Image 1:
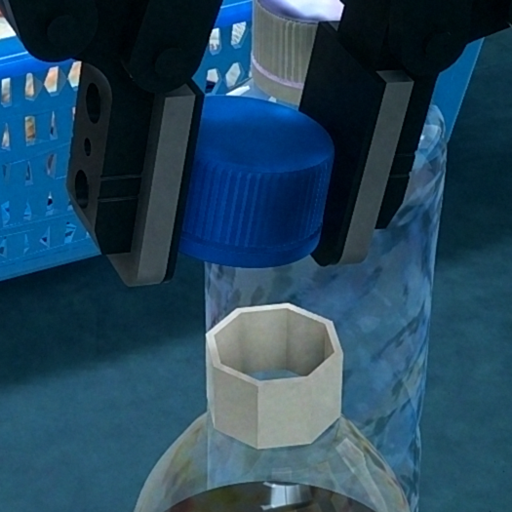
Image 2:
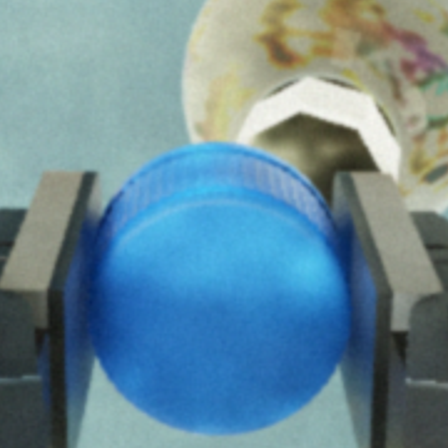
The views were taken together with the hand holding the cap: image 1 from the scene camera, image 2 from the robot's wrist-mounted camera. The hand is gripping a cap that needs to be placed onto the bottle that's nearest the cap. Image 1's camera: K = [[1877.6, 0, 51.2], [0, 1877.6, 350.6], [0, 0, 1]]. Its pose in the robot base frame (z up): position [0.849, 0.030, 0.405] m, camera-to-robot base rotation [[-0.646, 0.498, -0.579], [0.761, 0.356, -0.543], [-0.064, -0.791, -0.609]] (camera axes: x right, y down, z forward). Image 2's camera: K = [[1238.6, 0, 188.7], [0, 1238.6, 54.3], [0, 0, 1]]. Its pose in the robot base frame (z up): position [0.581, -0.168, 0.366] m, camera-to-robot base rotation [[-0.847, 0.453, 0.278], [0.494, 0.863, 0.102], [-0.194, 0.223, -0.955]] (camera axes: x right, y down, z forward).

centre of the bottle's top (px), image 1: (273, 343)
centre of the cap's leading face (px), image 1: (230, 224)
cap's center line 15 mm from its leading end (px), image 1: (244, 145)
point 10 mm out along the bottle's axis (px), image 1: (273, 299)
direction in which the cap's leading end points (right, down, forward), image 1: [-0.11, 0.84, 0.53]
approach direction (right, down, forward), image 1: [0.06, 0.79, 0.61]
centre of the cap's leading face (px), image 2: (216, 259)
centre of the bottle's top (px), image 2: (308, 185)
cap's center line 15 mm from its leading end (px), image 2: (219, 307)
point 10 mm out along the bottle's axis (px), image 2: (300, 209)
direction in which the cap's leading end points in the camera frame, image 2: [0.00, -0.20, 0.98]
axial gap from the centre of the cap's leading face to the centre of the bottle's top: 28.8 mm
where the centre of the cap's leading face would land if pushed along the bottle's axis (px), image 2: (250, 184)
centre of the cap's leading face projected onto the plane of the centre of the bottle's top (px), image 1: (231, 356)
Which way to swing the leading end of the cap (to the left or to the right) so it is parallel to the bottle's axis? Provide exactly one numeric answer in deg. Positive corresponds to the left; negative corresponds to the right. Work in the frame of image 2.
-10
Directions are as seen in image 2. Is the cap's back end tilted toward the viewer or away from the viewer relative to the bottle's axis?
toward
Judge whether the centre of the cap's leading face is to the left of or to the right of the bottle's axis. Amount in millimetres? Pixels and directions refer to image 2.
left, 7.9 mm
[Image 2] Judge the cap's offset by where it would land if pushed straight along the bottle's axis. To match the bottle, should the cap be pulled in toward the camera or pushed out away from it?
Pulled in
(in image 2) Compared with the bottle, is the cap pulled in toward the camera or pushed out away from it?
Pushed out
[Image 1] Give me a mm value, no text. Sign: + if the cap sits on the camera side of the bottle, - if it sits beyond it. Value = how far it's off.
3.9
